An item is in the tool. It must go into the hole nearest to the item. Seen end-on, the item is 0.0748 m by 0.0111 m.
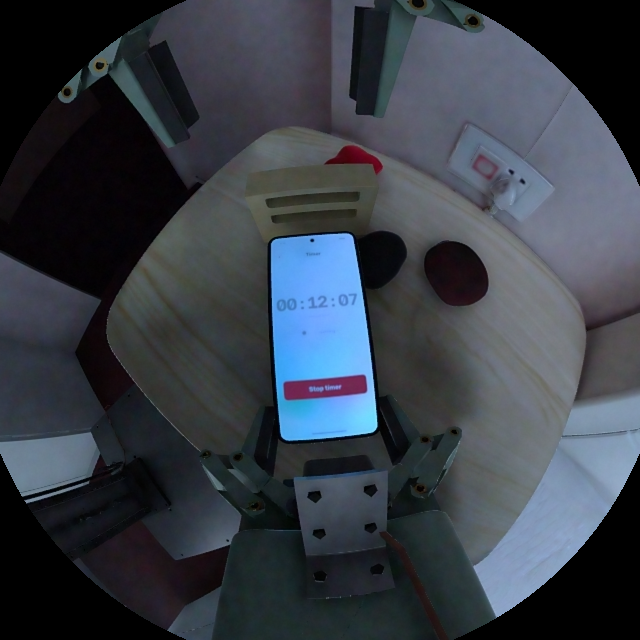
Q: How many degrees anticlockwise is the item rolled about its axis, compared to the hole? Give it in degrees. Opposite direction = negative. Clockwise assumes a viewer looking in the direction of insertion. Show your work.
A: Across its leading end, its midline runs from [272, 239] to [350, 233]
Matched to the hole, that would run from [273, 239] to [350, 232]
So it's rolled about 1° clockwise
Final answer: -1
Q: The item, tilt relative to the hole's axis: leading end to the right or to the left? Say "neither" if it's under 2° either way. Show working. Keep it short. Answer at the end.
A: Leading end at [311, 235]
50 mm back along its center line: [316, 289]
If it were straight, that would be at [315, 290]
The difference has a component of 0.6 px to the right
At about 1.3 px/mm, that's 0.6 / 1.3 = 0.5 mm
Its tail end leans asin(0.5 / 50) = 1° that way, so its leading end points to the left
Final answer: neither
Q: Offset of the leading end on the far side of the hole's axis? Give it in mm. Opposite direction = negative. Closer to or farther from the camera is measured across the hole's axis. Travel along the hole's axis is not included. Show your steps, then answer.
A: Leading end at [311, 235], hole at [314, 215]
Gap along the axis ≈ 21.5 mm
Pushed straight in, it lands at [310, 215]
Its miss has a component of 0.1 px further from the camera
Scale that way ≈ 0.67 px/mm
Offset = 0.1 / 0.67 = 0.1 mm
Final answer: 0.1
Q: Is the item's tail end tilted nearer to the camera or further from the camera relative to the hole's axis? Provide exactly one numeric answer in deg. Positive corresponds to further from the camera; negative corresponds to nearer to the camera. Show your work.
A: If it were straight, the item would be seen about 57° from end-on
It's seen about 56° from end-on
Its tail end leans 57 - 56 = 1° nearer to the camera, so its leading end points further from the camera
Final answer: -1
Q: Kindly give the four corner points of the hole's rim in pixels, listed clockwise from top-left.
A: [270, 215], [357, 208], [355, 217], [272, 224]
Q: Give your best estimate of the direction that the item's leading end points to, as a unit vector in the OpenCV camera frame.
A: [-0.09, -0.97, 0.24]
